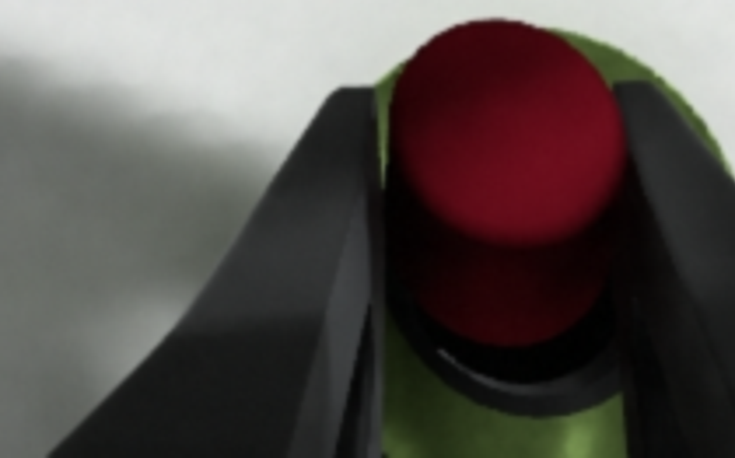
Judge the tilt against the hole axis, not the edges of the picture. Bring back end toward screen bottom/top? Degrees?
Toward screen bottom, 13°
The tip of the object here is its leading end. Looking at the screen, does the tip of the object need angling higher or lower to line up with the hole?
Higher
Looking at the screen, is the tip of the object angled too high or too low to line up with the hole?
Too low
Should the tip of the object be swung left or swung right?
It should be swung right.
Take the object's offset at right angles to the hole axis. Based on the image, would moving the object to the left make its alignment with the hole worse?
Yes
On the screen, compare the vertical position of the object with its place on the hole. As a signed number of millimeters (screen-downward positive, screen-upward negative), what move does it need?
+1.9 mm
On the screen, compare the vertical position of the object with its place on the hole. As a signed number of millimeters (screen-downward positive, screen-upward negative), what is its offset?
-1.9 mm
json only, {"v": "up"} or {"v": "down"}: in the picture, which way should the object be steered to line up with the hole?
{"v": "down"}
